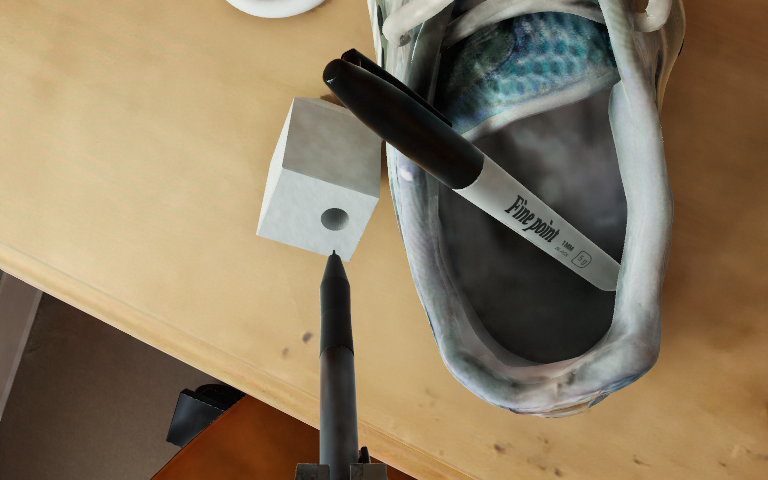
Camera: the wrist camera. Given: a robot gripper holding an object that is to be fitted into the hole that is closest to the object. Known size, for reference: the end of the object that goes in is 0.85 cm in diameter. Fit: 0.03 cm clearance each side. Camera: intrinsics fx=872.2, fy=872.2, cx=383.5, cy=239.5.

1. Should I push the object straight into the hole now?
Not yet. Swing the object's rear end 4° left and 6° to the far side, pivoting on its leading end. Shift the object 2.3 mm to the near side. Then slide it straight in.
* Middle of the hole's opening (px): [335, 219]
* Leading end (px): [333, 250]
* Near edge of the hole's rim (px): [336, 207]
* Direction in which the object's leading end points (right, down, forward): [-0.08, -0.54, 0.84]
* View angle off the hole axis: 38°
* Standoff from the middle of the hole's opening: 12.5 mm
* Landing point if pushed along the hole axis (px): [335, 225]
